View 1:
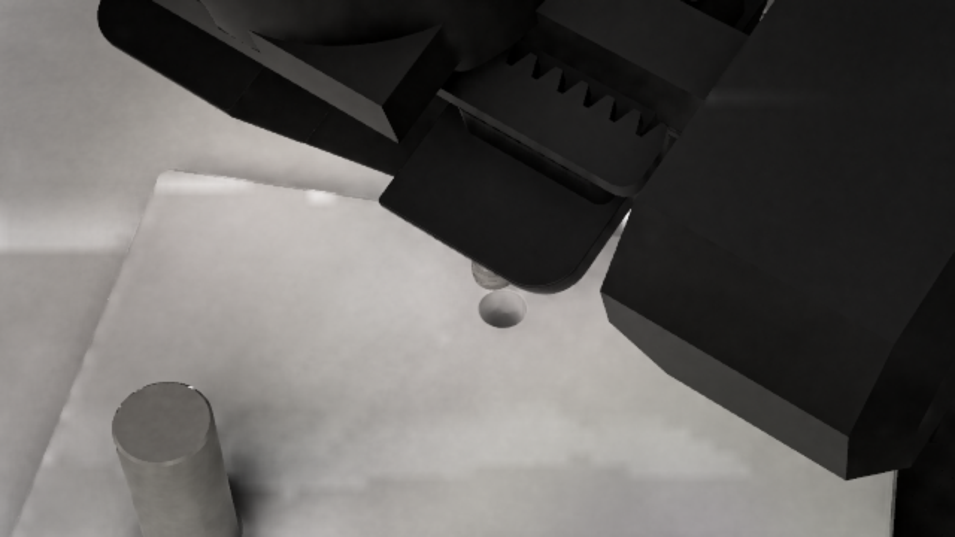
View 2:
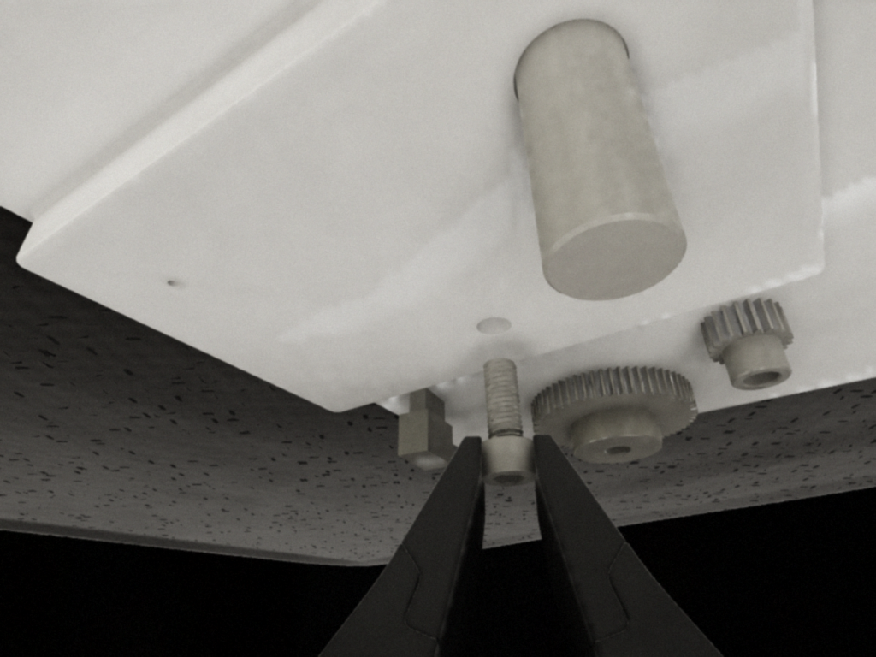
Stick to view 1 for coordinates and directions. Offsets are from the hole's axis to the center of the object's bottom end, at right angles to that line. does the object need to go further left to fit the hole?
no
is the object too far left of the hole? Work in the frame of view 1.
yes
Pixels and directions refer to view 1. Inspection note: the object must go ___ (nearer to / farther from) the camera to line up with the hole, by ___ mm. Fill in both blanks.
Farther from, 1.2 mm
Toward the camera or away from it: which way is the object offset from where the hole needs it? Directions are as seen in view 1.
Toward
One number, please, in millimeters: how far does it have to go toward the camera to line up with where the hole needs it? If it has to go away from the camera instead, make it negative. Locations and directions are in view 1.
-1.2 mm
